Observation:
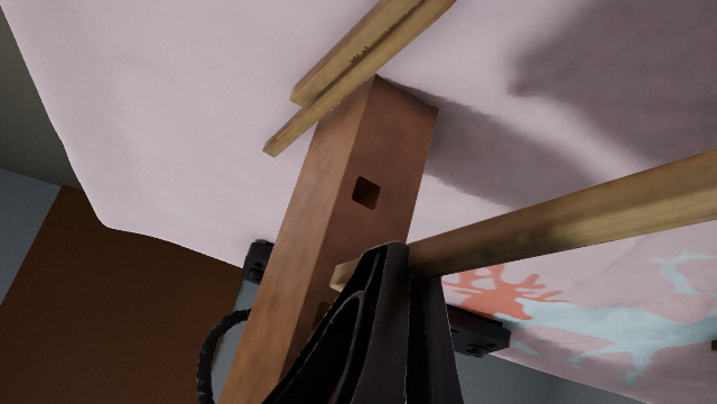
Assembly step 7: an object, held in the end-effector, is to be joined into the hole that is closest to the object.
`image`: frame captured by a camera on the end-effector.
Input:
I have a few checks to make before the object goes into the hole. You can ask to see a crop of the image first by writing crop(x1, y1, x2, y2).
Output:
crop(230, 200, 400, 370)
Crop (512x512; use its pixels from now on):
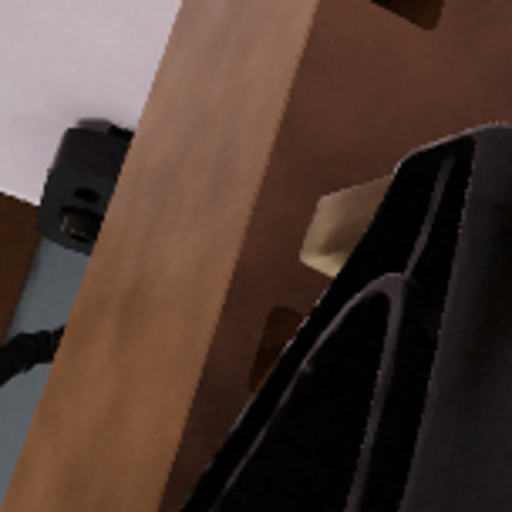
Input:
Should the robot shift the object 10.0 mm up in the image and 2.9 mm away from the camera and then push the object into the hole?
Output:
Not yet. That move goes the wrong way. Roll the object 2.5° counterclockwise, as seen from its rear end. Move the object 10.0 mm down in the image and 2.9 mm away from the camera. Then guide it straight in.
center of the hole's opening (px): [298, 362]
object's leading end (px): [335, 243]
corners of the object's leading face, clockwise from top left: [317, 194], [376, 225], [353, 291], [293, 261]
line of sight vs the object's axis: 29.4°
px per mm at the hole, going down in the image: 10.3
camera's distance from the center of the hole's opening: 17.2 cm
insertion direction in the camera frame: [-0.50, 0.26, 0.83]
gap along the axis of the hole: 17.4 mm
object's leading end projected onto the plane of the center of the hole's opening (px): [251, 268]
